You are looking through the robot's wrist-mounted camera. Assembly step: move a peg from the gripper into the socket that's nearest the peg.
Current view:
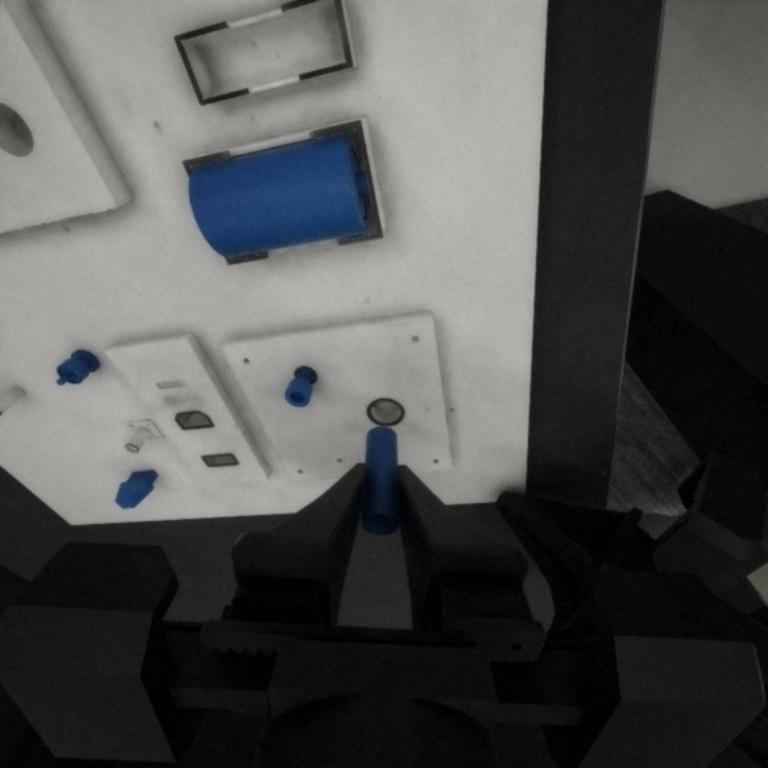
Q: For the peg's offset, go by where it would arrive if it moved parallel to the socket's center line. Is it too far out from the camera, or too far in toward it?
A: Too far in toward the camera, 3.2 mm.

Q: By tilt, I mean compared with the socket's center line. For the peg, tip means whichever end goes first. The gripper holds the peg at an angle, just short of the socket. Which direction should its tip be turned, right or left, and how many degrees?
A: Right, 3 degrees

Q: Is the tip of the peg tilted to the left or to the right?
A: The tip is tilted to the left.

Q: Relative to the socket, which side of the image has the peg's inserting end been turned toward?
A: Left
